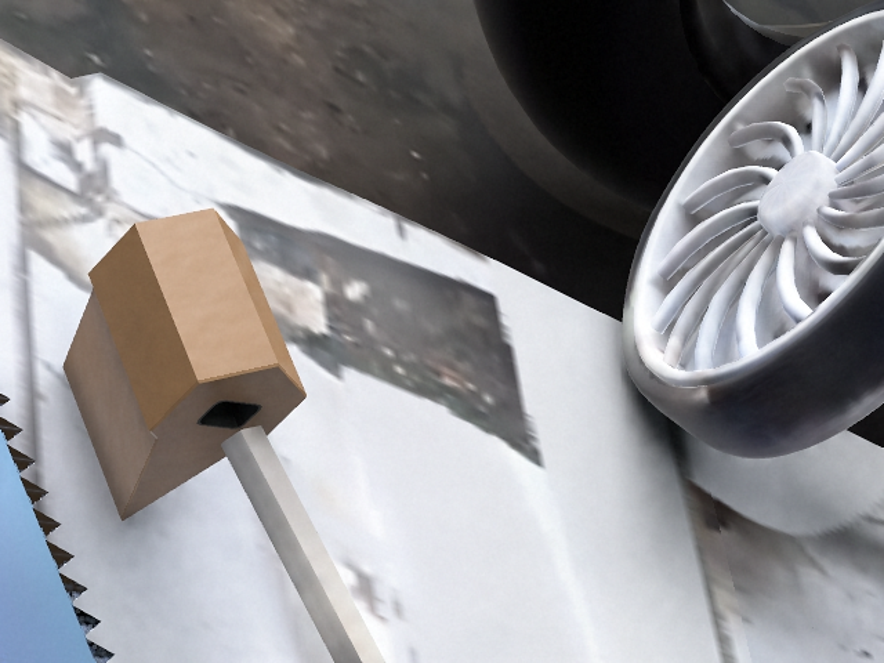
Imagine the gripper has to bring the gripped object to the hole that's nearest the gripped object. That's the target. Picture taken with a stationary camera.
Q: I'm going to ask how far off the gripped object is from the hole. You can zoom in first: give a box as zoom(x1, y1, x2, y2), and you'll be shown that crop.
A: zoom(160, 360, 390, 590)
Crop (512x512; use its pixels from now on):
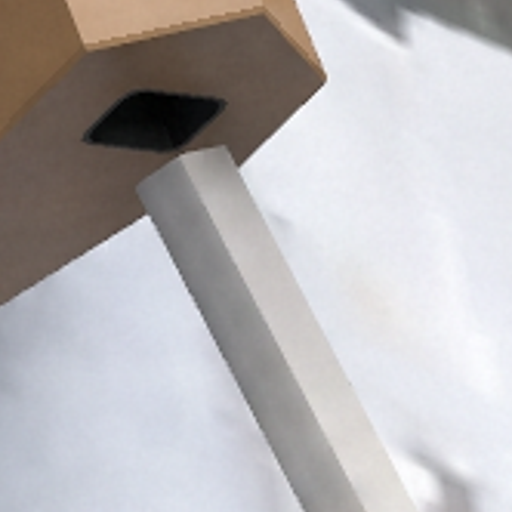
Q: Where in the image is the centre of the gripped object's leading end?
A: (177, 162)
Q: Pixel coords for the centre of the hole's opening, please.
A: (154, 121)
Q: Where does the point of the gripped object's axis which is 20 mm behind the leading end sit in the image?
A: (277, 350)
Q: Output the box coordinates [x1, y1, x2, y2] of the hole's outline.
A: [81, 89, 227, 152]
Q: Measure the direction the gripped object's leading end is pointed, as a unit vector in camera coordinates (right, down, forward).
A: [-0.47, -0.84, 0.26]
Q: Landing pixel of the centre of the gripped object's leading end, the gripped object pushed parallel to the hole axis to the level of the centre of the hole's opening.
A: (163, 127)
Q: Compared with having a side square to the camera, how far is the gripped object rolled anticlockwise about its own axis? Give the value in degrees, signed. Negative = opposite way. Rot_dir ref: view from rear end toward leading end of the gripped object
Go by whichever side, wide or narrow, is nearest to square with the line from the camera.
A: 28
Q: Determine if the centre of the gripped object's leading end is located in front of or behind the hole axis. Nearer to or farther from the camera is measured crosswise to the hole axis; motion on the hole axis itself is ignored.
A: behind
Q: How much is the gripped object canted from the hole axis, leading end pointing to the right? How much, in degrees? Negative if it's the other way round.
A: -5
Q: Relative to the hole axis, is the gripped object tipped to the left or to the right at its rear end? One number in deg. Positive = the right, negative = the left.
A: 5
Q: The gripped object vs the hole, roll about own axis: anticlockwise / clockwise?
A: clockwise
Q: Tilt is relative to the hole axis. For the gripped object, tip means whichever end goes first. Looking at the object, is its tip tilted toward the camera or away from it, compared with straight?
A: toward
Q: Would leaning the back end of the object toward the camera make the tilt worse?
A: No
